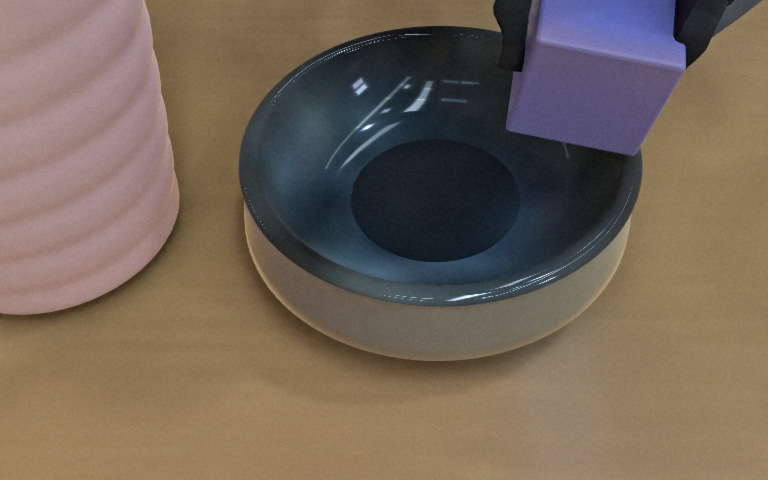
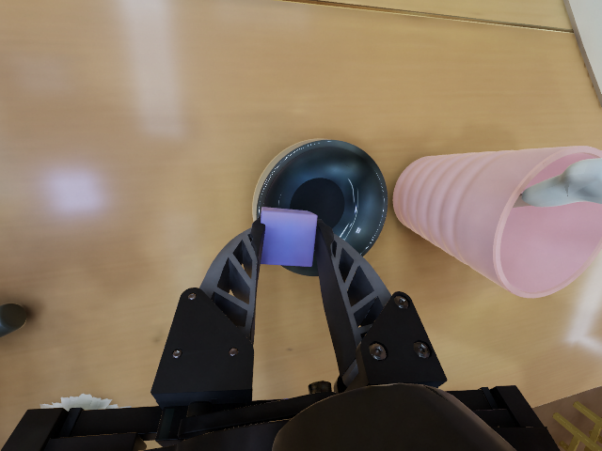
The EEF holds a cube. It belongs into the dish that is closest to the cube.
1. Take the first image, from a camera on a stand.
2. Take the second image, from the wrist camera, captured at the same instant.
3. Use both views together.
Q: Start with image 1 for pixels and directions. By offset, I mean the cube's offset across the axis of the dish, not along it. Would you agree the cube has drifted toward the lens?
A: No
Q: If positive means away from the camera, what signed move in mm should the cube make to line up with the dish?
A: -12.5 mm
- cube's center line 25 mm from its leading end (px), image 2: (287, 238)
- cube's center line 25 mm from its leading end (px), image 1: (608, 16)
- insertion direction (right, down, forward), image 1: [0.01, 0.65, 0.76]
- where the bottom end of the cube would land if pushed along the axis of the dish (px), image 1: (568, 121)
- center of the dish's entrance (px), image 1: (437, 139)
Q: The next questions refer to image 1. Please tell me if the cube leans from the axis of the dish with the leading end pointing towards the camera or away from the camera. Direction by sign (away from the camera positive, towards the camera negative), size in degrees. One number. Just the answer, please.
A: 8
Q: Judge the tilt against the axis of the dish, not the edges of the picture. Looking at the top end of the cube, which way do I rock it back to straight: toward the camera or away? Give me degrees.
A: Away from the camera, 8°
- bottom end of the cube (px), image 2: (283, 231)
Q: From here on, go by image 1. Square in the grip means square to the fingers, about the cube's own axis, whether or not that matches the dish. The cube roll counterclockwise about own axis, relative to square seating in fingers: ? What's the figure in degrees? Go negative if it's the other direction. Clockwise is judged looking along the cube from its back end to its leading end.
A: -2
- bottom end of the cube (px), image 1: (573, 98)
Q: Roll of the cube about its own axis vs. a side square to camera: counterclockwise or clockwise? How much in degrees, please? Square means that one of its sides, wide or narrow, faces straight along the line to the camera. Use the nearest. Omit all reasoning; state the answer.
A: counterclockwise, 13°
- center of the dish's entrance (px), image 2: (327, 213)
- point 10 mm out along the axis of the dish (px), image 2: (332, 216)
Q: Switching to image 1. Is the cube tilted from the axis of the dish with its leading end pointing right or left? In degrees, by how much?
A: left, 7°
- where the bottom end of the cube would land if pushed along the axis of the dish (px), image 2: (281, 228)
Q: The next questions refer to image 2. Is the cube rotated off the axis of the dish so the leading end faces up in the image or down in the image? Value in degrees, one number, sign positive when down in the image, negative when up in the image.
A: 9
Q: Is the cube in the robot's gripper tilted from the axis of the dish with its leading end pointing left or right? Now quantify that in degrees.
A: right, 5°
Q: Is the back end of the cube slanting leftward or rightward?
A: It slants leftward.
